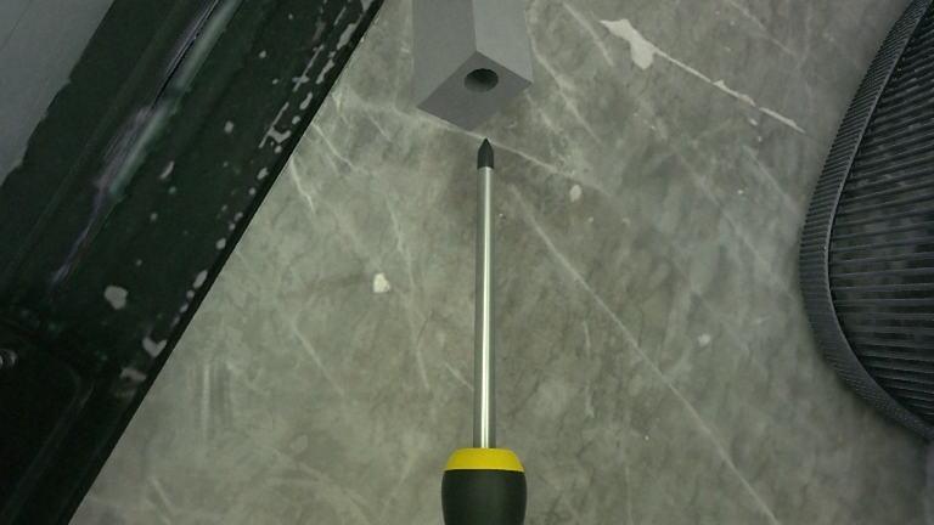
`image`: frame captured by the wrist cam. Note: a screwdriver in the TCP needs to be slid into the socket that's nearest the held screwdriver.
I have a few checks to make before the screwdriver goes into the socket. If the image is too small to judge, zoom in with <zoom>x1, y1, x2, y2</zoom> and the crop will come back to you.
<zoom>430, 30, 610, 210</zoom>
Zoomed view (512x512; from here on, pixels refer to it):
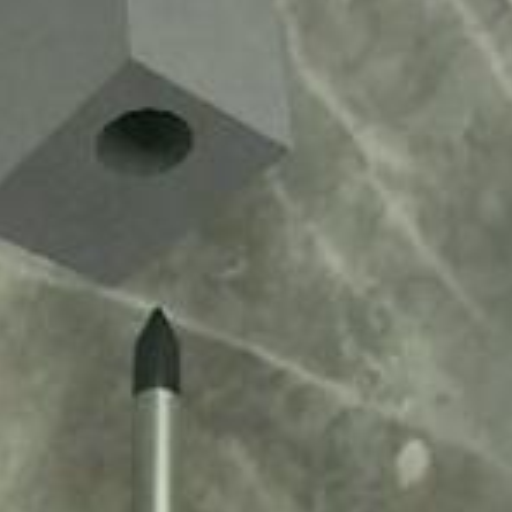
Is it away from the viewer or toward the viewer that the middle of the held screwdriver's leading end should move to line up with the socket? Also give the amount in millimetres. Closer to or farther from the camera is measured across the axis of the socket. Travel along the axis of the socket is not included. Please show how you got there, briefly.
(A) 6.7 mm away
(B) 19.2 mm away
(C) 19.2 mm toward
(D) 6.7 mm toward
Leading end at [157, 309], socket at [144, 143]
Gap along the axis ≈ 19.2 mm
Pushed straight in, it lands at [146, 180]
Its miss has a component of 37.0 px away from the viewer
Scale that way ≈ 5.5 px/mm
Offset = 37.0 / 5.5 = 6.7 mm
=> D
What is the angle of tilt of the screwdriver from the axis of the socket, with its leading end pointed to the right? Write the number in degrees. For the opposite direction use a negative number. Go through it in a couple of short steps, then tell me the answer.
Leading end at [157, 309]
20 mm back along its center line: [157, 446]
If it were straight, that would be at [170, 454]
The difference has a component of 12.5 px to the left
At about 8.69 px/mm, that's 12.5 / 8.69 = 1.4 mm
Its back end leans asin(1.4 / 20) = 4° that way, so its leading end points to the right
=> 4
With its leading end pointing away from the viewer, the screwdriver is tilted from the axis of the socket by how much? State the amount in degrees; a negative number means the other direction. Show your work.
Leading end at [157, 309]
20 mm back along its center line: [157, 446]
If it were straight, that would be at [170, 454]
The difference has a component of 7.5 px toward the viewer
At about 4.32 px/mm, that's 7.5 / 4.32 = 1.7 mm
Its back end leans asin(1.7 / 20) = 5° that way, so its leading end points away from the viewer
=> 5
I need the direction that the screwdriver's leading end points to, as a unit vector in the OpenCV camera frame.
[0.02, -0.90, 0.44]
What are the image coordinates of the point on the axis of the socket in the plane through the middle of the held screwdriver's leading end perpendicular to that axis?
[156, 275]
